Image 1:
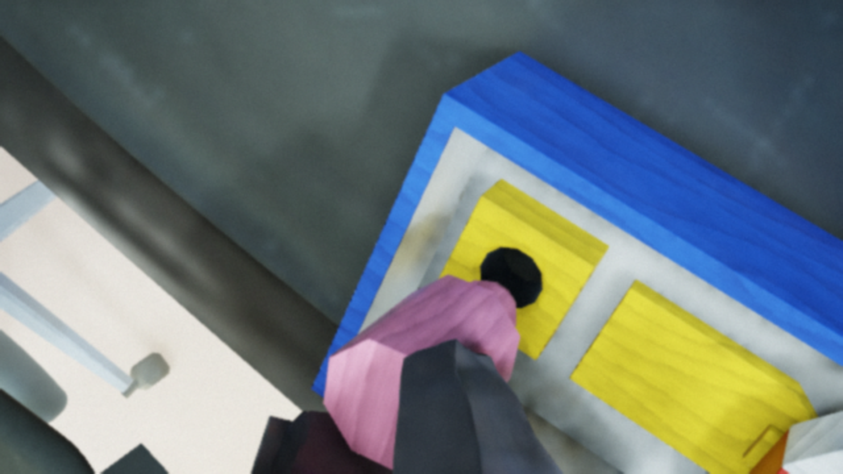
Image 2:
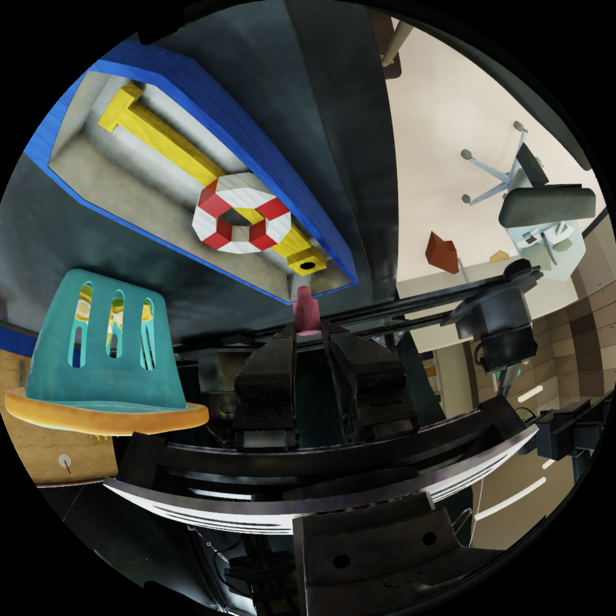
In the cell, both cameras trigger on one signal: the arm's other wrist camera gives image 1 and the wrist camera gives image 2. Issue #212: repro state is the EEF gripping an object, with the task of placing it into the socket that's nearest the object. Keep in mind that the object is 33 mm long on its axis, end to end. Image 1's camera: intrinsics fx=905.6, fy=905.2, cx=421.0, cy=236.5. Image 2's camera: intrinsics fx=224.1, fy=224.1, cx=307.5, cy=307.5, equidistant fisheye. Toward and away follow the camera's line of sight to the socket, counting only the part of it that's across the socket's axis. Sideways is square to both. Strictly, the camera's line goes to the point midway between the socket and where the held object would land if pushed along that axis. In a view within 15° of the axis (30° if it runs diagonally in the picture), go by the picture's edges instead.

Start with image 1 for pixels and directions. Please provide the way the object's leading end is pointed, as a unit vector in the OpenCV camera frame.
[0.47, -0.32, 0.82]
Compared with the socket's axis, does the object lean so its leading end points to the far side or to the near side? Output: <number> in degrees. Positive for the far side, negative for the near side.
1
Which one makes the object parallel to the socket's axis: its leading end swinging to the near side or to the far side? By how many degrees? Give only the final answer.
1° to the near side
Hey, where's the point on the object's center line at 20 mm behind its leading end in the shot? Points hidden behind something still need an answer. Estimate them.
[432, 361]
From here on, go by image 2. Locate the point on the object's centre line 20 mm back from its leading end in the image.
[306, 314]
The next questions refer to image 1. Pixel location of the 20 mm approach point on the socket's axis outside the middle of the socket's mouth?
[460, 334]
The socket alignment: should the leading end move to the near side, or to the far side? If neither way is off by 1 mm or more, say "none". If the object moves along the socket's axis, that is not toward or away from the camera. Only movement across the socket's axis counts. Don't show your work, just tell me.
Far side
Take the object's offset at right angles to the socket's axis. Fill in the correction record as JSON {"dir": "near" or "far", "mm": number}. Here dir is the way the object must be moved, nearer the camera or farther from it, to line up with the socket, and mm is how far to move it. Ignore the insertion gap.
{"dir": "far", "mm": 5}
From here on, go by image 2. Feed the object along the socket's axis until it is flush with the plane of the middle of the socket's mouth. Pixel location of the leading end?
[300, 268]
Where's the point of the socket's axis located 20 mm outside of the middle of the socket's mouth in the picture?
[311, 291]
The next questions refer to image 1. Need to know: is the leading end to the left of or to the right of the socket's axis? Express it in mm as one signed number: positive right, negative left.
1
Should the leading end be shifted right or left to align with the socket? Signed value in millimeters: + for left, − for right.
1
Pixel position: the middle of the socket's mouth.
[508, 280]
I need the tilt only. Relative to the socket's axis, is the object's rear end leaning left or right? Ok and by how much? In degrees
3° left
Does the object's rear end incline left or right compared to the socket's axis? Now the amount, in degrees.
3° left
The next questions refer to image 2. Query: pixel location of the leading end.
[303, 287]
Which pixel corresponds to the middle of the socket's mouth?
[307, 266]
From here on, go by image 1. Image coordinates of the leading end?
[492, 304]
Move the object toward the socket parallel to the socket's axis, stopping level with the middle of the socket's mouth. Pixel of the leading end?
[529, 263]
